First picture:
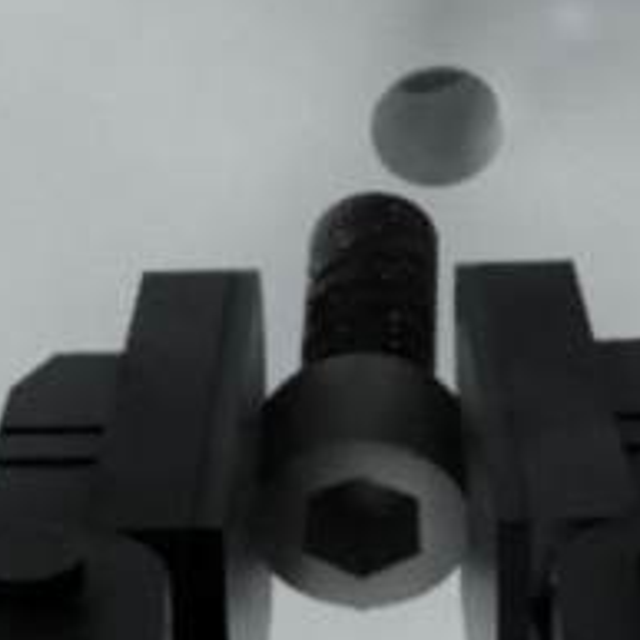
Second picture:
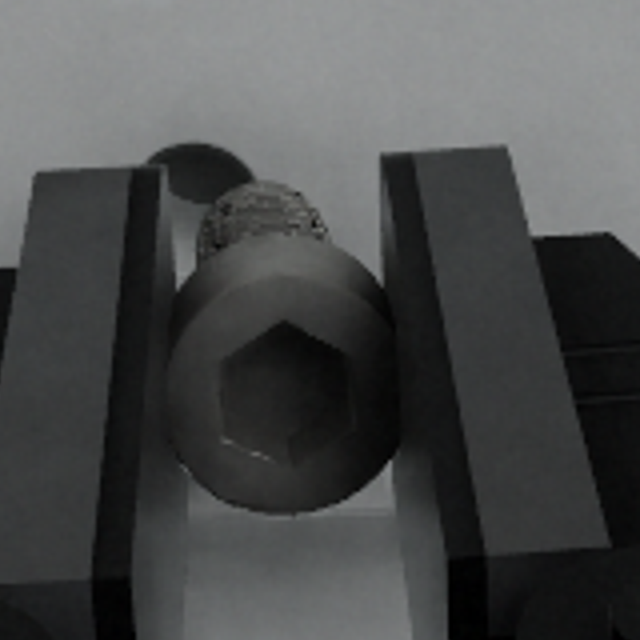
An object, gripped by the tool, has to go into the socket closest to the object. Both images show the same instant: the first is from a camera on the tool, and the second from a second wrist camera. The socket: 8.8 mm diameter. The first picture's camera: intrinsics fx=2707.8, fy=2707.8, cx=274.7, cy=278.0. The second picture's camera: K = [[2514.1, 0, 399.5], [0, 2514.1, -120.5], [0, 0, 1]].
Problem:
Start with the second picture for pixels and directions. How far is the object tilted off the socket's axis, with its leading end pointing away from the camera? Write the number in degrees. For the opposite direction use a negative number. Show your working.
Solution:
Leading end at [263, 246]
20 mm back along its center line: [279, 347]
If it were straight, that would be at [246, 377]
The difference has a component of 34.0 px nearer to the camera
At about 17.49 px/mm, that's 34.0 / 17.49 = 1.9 mm
Its back end leans asin(1.9 / 20) = 5° that way, so its leading end points further from the camera
Answer: 5

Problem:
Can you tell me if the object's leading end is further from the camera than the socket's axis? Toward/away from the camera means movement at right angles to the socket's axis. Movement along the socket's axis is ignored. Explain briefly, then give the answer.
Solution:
The second picture: leading end at [263, 246], socket at [193, 210]
The first picture: leading end at [374, 239], socket at [439, 127]
Let g be the gap along the axis, d the offset away from the second picture's camera, and s the offset to the right in the second picture
s ≈ 4.8 mm
In the second picture it looks 1.3 mm out along the axis: 0.34 g + 0.94 d - 0.04 s = 1.3
In the first picture it looks 6.4 mm out along the axis: 0.48 g - 0.82 d - 0.31 s = 6.4
Solving: g = 11.8 mm, d = -2.7 mm
Answer: no
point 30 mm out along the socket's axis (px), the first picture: [482, 368]
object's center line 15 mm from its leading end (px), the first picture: [367, 382]
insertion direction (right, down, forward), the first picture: [-0.03, -0.52, 0.86]
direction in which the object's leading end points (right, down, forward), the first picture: [0.06, -0.59, 0.81]
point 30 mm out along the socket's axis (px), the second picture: [154, 395]
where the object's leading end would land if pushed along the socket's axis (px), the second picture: [270, 183]
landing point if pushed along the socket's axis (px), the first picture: [363, 152]

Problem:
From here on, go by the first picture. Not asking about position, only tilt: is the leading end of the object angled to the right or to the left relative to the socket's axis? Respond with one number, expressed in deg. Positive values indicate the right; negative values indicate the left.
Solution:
6

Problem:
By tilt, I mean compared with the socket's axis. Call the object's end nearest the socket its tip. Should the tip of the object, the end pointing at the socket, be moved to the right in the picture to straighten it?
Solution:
No
